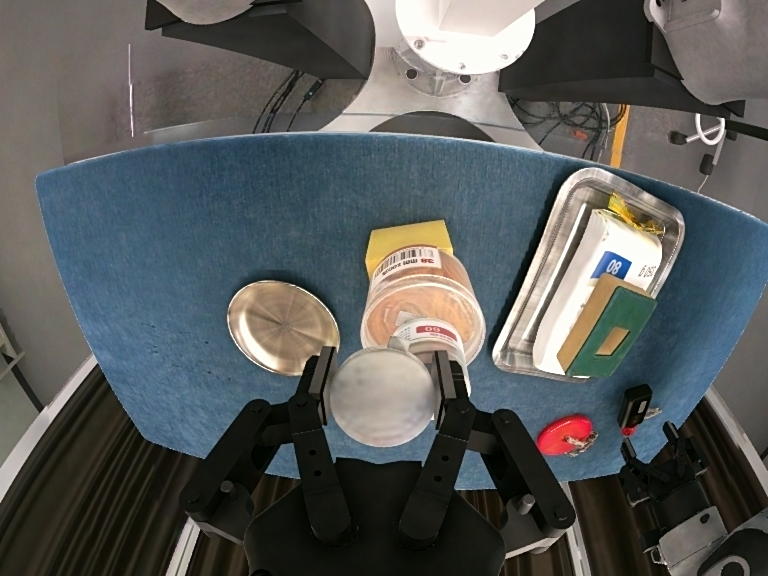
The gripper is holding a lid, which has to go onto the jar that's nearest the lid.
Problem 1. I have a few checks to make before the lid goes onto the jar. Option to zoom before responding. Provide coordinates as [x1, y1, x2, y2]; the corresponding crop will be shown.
[260, 160, 520, 420]
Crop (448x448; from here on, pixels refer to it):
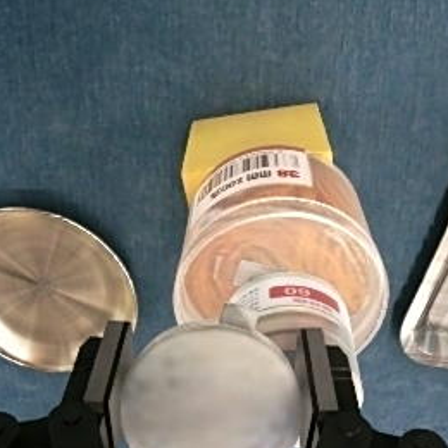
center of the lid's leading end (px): [211, 403]
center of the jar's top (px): [290, 403]
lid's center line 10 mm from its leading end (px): [210, 415]
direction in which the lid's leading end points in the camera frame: [0.03, -0.04, 1.00]
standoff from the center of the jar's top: 14 mm
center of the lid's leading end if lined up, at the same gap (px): [292, 436]
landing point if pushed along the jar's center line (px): [214, 371]
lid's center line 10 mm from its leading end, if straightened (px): [209, 429]
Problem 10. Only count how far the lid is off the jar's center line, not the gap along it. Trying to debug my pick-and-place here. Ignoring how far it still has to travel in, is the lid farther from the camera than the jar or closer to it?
Closer
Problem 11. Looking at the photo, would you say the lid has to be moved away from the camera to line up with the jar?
Yes
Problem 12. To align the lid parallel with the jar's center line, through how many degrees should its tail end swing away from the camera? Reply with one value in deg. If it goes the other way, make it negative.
26.9
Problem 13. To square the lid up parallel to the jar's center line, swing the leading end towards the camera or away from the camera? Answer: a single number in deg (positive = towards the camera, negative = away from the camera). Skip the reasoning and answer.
26.9
